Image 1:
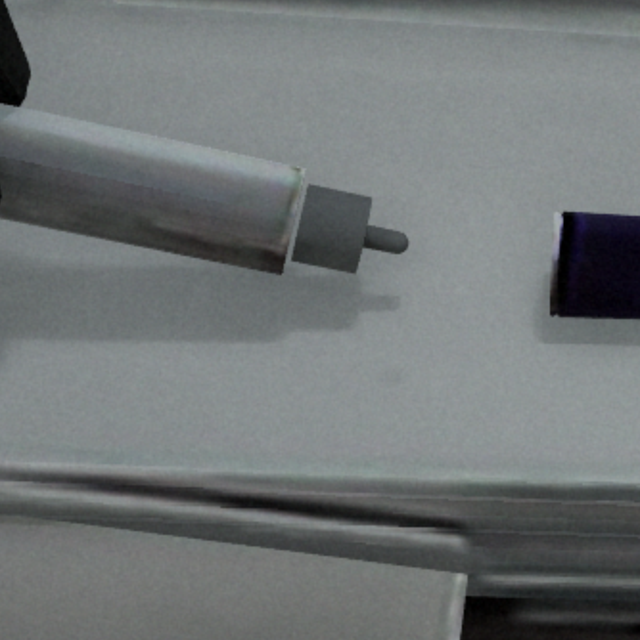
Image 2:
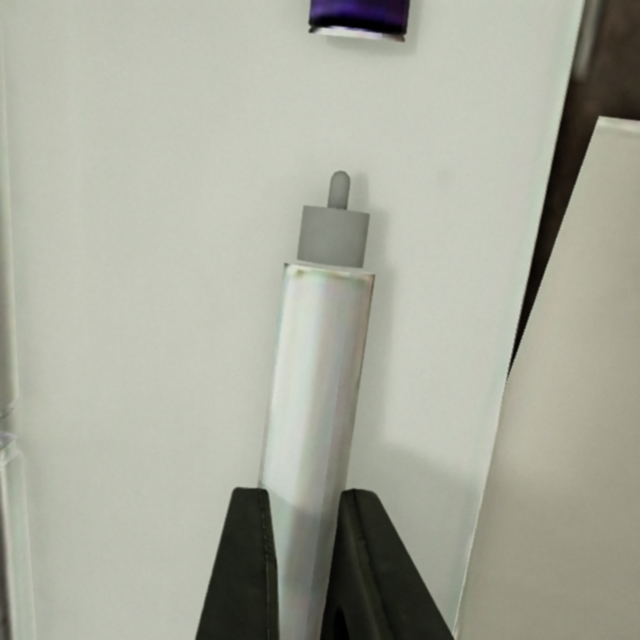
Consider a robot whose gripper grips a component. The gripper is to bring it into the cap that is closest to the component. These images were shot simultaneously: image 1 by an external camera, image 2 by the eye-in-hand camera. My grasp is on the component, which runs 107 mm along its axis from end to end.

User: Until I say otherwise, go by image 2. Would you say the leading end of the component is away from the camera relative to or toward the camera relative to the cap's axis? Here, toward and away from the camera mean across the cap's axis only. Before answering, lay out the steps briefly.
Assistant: Image 2: leading end at (341, 170), cap at (356, 37)
Image 1: leading end at (408, 245), cap at (552, 263)
Let g be the gap along the axis, d the offset away from image 2's camera, and s the offset to the right in image 2
s ≈ -0.1 mm
In image 2 it looks 17.1 mm out along the axis: 1.0 g = 17.1
In image 1 it looks -1.4 mm across the axis (down is positive): 0.56 d + 0.83 s = -1.4
Solving: g = 17.1 mm, d = -2.4 mm
Final answer: toward
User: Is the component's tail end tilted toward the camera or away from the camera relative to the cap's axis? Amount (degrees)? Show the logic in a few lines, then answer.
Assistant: Leading end at (341, 170)
50 mm back along its center line: (296, 519)
If it were straight, that would be at (309, 481)
The difference has a component of 48.1 px toward the camera
At about 3.83 px/mm, that's 48.1 / 3.83 = 12.6 mm
Its tail end leans asin(12.6 / 50) = 15° that way, so its leading end points away from the camera
Final answer: 15° toward
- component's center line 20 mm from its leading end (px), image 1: (236, 209)
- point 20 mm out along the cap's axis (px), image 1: (386, 256)
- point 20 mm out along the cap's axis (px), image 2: (340, 188)
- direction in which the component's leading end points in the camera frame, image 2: [0.13, -0.99, -0.11]
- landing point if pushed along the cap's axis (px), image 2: (355, 37)
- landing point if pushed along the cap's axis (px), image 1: (552, 251)
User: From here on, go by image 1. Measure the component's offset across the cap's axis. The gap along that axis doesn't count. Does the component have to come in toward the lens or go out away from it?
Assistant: out
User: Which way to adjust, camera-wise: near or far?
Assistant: Far.
